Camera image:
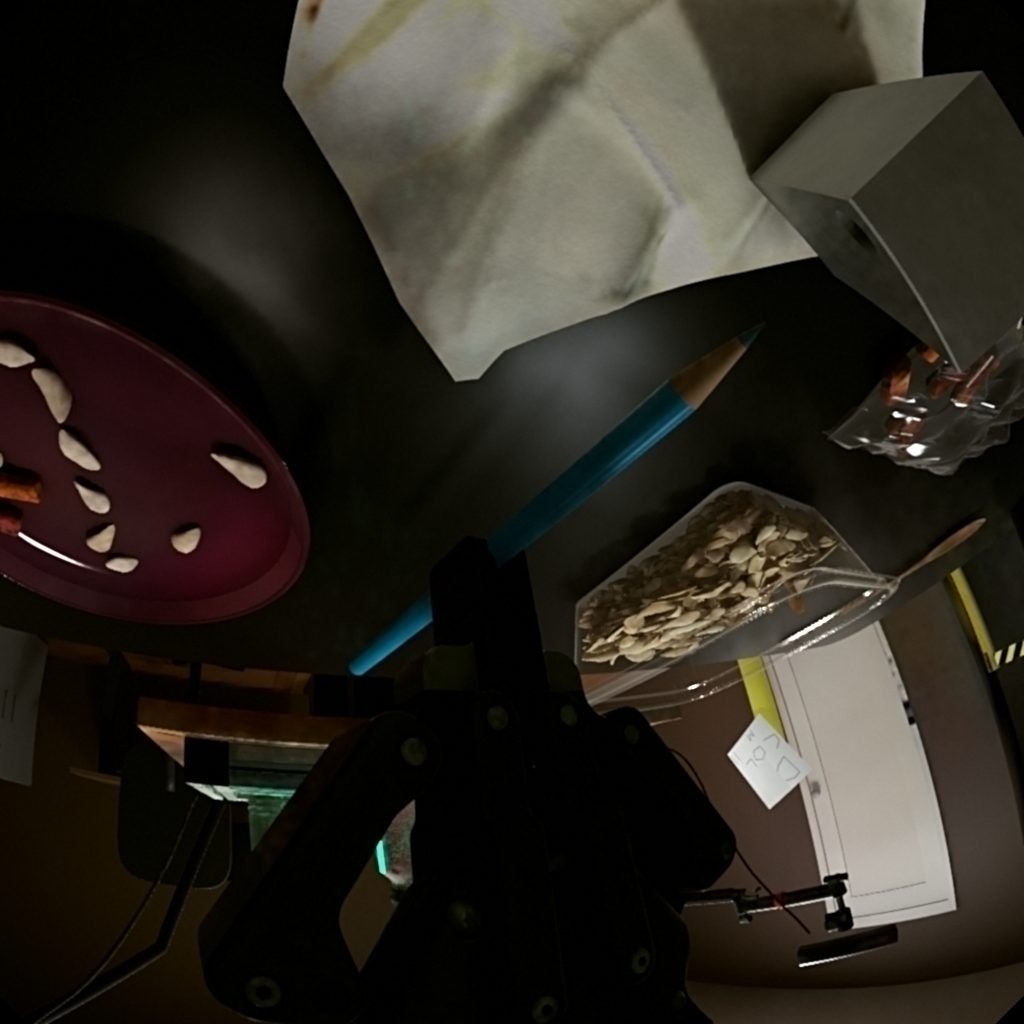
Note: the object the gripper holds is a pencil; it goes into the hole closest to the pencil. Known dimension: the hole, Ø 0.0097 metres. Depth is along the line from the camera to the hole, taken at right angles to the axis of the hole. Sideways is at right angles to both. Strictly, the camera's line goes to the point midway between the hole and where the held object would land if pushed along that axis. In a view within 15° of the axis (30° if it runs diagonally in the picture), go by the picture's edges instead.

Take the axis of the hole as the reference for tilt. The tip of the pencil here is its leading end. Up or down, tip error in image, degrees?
Down 2°

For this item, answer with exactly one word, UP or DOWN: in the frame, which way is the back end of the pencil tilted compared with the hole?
UP

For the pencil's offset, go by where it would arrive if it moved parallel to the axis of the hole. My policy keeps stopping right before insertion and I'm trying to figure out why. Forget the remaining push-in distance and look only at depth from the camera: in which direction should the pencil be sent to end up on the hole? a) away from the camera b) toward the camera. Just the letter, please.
a

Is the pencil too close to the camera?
Yes.
